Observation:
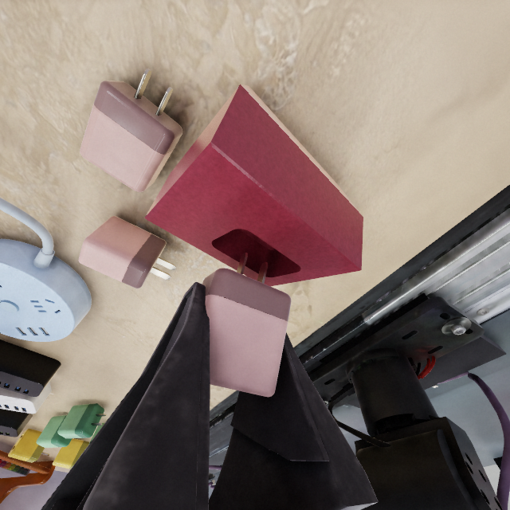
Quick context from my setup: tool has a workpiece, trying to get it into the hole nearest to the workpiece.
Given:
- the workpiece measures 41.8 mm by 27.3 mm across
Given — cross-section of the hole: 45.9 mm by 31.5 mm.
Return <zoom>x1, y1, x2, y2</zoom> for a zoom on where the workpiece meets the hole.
<zoom>100, 170, 390, 460</zoom>
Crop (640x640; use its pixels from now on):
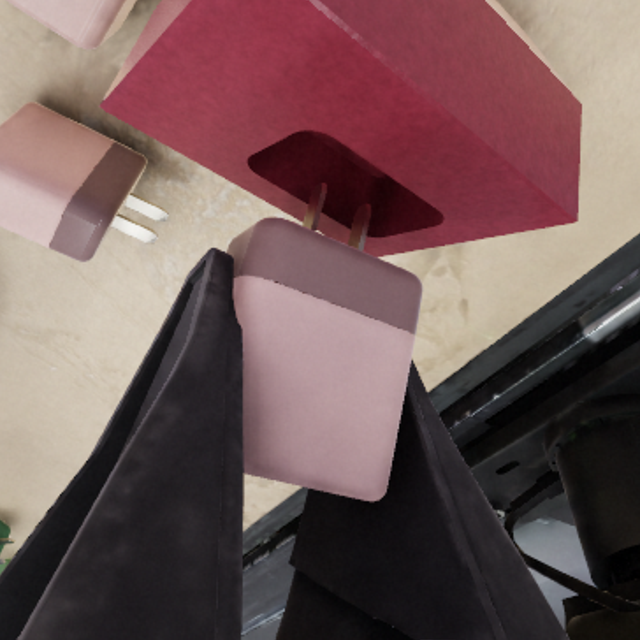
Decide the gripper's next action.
Turn the workpiece 11 deg clockwise, as seen from its tail end. Then slide it straight in.
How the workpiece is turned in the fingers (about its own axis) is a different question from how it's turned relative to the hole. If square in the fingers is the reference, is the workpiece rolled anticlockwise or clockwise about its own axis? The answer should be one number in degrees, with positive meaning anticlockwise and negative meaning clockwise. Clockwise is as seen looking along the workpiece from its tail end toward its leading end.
10
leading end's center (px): x=343, y=195
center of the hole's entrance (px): x=346, y=192
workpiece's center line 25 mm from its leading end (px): x=318, y=293
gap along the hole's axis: 1.1 mm
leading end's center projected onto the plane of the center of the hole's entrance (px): x=344, y=191
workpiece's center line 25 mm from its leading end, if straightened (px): x=316, y=292
